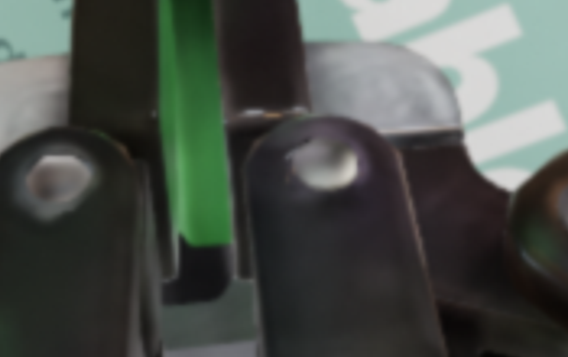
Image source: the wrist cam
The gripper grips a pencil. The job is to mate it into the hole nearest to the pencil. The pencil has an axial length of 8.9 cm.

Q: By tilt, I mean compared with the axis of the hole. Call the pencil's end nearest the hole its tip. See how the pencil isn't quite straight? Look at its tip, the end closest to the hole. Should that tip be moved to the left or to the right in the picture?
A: Right
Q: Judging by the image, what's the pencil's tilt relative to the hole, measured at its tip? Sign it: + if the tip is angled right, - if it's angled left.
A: -4.8°
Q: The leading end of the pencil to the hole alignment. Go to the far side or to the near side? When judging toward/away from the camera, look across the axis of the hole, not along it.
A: near side
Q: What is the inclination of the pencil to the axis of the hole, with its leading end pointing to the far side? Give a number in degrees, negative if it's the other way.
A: 0.0
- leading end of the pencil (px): (211, 220)
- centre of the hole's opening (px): (189, 265)
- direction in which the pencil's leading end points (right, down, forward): [0.04, 0.80, 0.60]
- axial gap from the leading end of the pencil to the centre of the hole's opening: 4 mm
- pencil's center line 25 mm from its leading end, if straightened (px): (177, 52)
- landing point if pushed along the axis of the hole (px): (217, 247)
